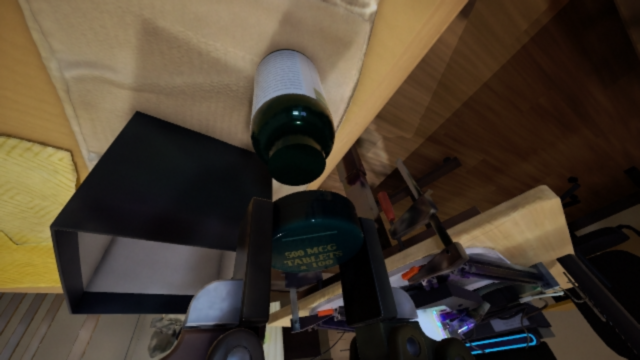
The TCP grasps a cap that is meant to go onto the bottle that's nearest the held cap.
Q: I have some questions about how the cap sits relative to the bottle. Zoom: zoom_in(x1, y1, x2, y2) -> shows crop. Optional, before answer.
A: zoom_in(230, 120, 400, 290)
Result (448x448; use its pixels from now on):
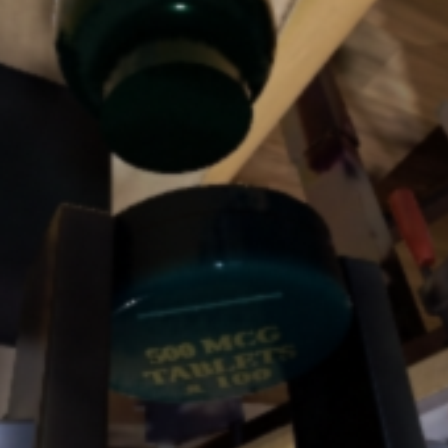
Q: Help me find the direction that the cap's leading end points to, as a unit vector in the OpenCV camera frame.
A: [-0.14, -0.72, 0.68]
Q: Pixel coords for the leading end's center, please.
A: (207, 264)
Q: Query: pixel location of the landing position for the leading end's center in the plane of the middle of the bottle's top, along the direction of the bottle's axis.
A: (187, 114)
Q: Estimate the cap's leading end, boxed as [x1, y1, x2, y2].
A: [77, 180, 331, 327]
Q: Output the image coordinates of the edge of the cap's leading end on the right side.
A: (330, 248)
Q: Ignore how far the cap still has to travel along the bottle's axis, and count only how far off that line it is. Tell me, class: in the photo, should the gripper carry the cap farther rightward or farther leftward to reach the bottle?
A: It should carry it farther leftward.
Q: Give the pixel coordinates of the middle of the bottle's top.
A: (177, 123)
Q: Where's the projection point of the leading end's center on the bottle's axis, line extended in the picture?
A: (194, 273)
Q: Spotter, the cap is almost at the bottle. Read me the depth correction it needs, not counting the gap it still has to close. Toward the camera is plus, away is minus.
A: -2.1 mm
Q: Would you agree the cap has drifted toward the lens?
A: Yes
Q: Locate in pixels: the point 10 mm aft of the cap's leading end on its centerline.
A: (215, 322)
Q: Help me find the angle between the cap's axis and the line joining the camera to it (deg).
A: 57°
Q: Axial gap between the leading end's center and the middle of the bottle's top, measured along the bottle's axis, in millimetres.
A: 35.0 mm
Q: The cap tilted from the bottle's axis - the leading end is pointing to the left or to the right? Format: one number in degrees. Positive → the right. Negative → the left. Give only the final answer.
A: 0
